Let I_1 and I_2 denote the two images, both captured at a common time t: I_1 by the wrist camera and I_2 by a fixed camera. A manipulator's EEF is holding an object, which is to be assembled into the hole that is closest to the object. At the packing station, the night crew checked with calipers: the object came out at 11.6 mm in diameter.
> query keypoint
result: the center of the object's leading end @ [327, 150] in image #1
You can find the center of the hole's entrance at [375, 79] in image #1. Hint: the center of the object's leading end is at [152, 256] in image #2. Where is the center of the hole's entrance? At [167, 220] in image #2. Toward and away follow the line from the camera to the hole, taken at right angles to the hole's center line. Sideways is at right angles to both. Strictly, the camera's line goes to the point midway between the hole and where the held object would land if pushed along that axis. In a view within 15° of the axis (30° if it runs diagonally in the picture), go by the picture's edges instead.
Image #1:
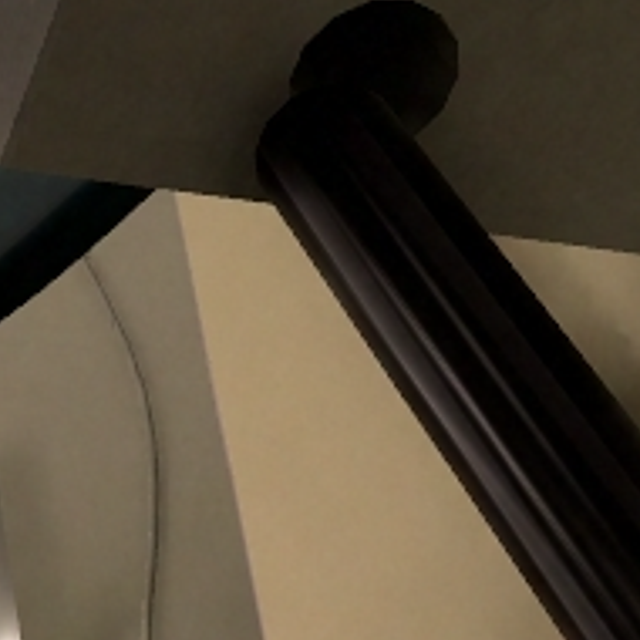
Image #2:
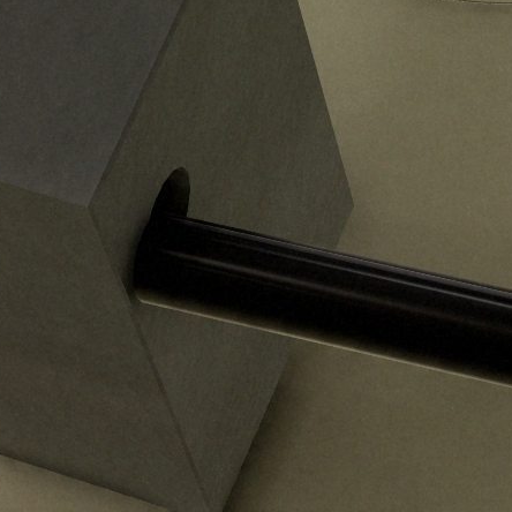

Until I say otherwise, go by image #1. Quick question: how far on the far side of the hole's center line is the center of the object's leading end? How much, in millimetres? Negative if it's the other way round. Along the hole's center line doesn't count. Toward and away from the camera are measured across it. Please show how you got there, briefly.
Image #1: leading end at [327, 150], hole at [375, 79]
Image #2: leading end at [152, 256], hole at [167, 220]
Let g be the gap along the axis, d the offset away from image #1's camera, and s the offset to the right in image #1
s ≈ -6.1 mm
In image #1 it looks 2.1 mm out along the axis: 0.65 g + 0.76 d + 0.02 s = 2.1
In image #2 it looks -0.5 mm out along the axis: 0.95 g + 0.16 d + 0.28 s = -0.5
Solving: g = 0.9 mm, d = 2.1 mm
Answer: +2.1
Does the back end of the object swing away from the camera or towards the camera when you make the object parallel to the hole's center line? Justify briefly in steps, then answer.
Leading end at [327, 150]
30 mm back along its center line: [486, 370]
If it were straight, that would be at [500, 388]
The difference has a component of 22.2 px towards the camera
At about 9.97 px/mm, that's 22.2 / 9.97 = 2.2 mm
Its back end leans asin(2.2 / 30) = 4° that way, so its leading end points away from the camera
Answer: Away
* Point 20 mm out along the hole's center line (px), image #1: [490, 228]
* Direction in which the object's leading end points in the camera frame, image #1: [-0.50, -0.57, 0.65]
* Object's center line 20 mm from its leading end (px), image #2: [300, 290]
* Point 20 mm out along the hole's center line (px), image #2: [313, 263]
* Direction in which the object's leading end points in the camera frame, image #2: [-0.92, -0.20, 0.34]
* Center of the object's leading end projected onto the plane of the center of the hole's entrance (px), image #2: [145, 254]
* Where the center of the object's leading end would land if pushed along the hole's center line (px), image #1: [323, 144]
